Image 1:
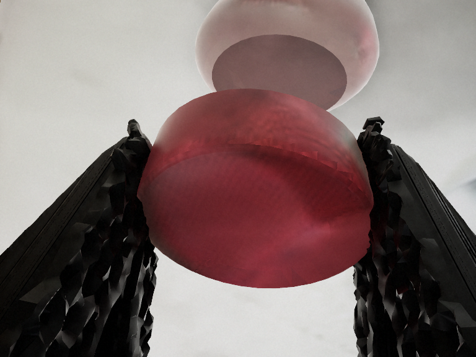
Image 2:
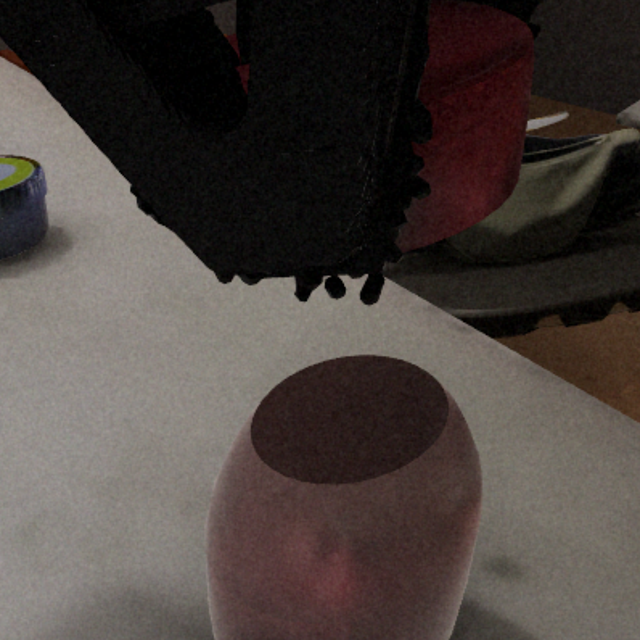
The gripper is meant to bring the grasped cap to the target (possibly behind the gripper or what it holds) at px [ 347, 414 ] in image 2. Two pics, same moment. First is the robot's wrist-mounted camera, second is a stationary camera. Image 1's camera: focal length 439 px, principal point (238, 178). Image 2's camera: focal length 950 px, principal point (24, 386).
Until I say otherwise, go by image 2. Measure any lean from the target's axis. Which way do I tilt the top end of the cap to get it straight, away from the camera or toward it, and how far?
Away from the camera, 4 degrees
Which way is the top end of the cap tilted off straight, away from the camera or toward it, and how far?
Toward the camera, 4 degrees
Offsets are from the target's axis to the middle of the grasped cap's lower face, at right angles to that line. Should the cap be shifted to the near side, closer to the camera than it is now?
Yes
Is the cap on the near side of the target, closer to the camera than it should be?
No
